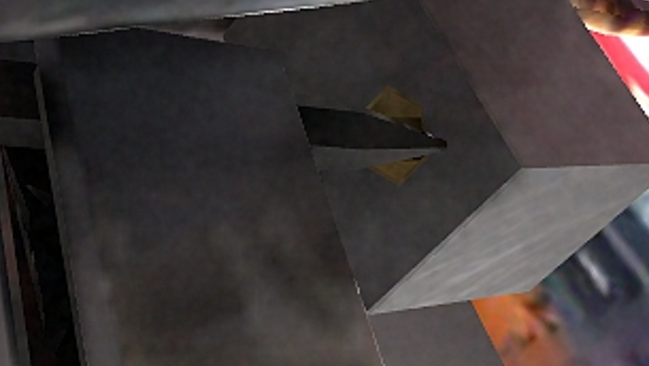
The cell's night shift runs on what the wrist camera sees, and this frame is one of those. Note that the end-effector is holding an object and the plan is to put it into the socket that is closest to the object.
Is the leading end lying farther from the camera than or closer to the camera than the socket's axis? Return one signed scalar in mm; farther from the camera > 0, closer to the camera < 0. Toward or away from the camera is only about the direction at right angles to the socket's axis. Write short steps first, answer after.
Leading end at (445, 145), socket at (393, 135)
Gap along the axis ≈ 1.5 mm
Pushed straight in, it lands at (454, 145)
Its miss has a component of 61.1 px closer to the camera
Scale that way ≈ 6.73 px/mm
Offset = 61.1 / 6.73 = 9.1 mm
Final answer: -9.1
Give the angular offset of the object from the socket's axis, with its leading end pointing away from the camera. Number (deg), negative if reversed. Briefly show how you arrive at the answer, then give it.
If it were straight, the object would be seen about 39° from end-on
It's seen about 50° from end-on
Its back end leans 50 - 39 = 11° farther from the camera, so its leading end points closer to the camera
Final answer: -11
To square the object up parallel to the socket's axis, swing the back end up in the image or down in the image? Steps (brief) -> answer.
Leading end at (445, 145)
50 mm back along its center line: (19, 103)
If it were straight, that would be at (71, 152)
The difference has a component of 50.3 px up in the image
At about 11.45 px/mm, that's 50.3 / 11.45 = 4.4 mm
Its back end leans asin(4.4 / 50) = 5° that way, so its leading end points down in the image
Final answer: Down
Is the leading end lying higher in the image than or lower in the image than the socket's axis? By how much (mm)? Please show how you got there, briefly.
Leading end at (445, 145), socket at (393, 135)
Gap along the axis ≈ 1.5 mm
Pushed straight in, it lands at (454, 145)
Its miss has a component of 10.7 px down in the image
Scale that way ≈ 8.82 px/mm
Offset = 10.7 / 8.82 = 1.2 mm
Final answer: 1.2 mm lower
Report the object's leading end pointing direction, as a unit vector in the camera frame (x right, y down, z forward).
[0.80, 0.11, 0.59]
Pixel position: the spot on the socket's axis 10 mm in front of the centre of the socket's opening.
(333, 136)
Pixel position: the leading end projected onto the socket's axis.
(384, 135)
